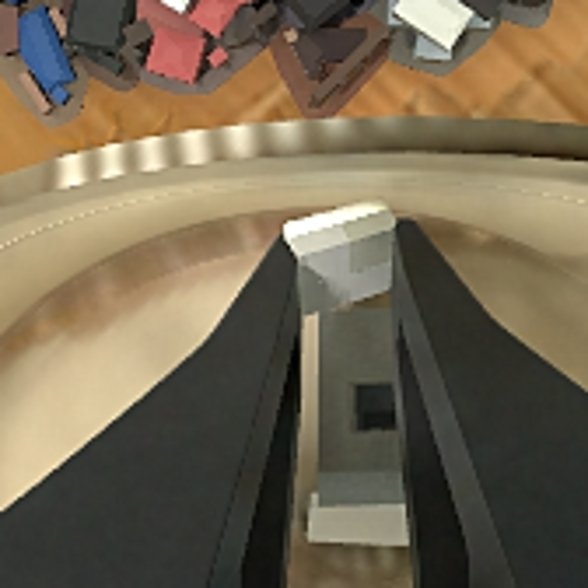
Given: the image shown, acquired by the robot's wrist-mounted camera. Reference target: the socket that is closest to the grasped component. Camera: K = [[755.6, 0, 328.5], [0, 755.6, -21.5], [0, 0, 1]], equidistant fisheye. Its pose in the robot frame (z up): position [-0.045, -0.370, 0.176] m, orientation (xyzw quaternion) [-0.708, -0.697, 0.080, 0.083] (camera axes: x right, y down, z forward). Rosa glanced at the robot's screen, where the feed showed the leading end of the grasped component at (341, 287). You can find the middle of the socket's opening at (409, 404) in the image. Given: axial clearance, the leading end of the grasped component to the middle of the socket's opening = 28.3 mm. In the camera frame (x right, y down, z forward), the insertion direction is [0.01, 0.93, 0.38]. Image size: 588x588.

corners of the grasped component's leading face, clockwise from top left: (288, 286), (378, 258), (395, 288), (301, 317)
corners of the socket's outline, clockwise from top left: (354, 384), (458, 379), (466, 424), (355, 429)
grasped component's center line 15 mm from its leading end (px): (340, 226)
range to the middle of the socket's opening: 14.0 cm
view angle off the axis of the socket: 36°
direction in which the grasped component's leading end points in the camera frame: [0.02, 0.85, 0.52]
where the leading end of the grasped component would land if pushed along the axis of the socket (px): (341, 394)
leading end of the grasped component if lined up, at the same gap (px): (419, 298)

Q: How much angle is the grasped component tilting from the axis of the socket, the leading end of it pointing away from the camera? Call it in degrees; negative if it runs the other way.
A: 9

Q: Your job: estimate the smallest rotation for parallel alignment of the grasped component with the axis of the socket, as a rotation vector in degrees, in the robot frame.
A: [0, -9, 0]

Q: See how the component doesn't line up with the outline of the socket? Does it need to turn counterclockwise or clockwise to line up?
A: clockwise

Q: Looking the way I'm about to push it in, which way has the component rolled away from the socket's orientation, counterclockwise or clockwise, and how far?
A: Counterclockwise, 20°.

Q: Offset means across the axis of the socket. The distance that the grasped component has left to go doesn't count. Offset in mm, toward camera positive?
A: -1.9 mm

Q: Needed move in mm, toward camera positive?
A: 1.9 mm

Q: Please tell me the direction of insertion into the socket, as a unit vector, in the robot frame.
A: [0.81, 0.00, -0.58]

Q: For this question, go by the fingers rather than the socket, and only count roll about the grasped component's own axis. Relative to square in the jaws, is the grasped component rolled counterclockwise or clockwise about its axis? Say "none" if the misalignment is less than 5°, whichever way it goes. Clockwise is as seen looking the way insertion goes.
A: counterclockwise

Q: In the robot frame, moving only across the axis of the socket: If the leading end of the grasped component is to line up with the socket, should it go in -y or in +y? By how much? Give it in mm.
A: +y, 11.7 mm
